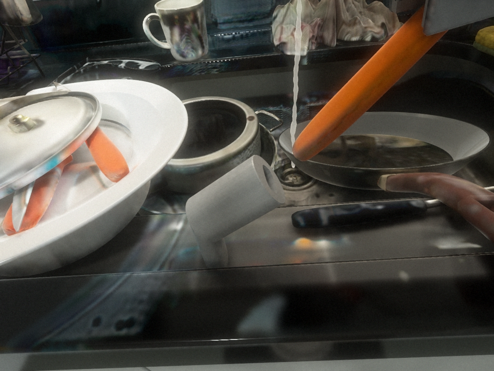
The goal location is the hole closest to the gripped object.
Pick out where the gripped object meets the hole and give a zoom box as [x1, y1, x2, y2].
[230, 50, 420, 240]
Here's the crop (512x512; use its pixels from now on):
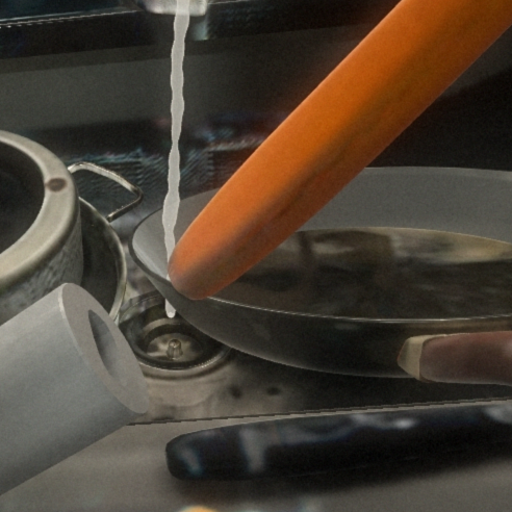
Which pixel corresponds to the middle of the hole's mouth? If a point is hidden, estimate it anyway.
[107, 347]
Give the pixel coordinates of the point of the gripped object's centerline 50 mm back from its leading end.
[397, 67]
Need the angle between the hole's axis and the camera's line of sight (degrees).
73 deg
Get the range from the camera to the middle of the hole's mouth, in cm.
14.5 cm
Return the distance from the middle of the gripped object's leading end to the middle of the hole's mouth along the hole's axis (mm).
17 mm
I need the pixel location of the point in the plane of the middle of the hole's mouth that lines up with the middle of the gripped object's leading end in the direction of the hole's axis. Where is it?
[104, 331]
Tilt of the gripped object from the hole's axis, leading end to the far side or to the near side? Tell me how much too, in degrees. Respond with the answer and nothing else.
Far side, 10 deg
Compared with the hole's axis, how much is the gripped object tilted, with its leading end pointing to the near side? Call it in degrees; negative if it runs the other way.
-10
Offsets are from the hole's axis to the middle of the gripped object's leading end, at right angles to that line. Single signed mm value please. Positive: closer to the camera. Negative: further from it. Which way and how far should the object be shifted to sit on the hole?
4
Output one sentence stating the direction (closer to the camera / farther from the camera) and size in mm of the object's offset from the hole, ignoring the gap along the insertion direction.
The object is 4 mm farther from the camera.
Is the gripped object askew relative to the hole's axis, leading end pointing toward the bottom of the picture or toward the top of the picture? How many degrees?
Down, 12 deg
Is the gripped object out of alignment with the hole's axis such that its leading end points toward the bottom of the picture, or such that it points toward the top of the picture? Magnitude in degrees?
Down, 12 deg
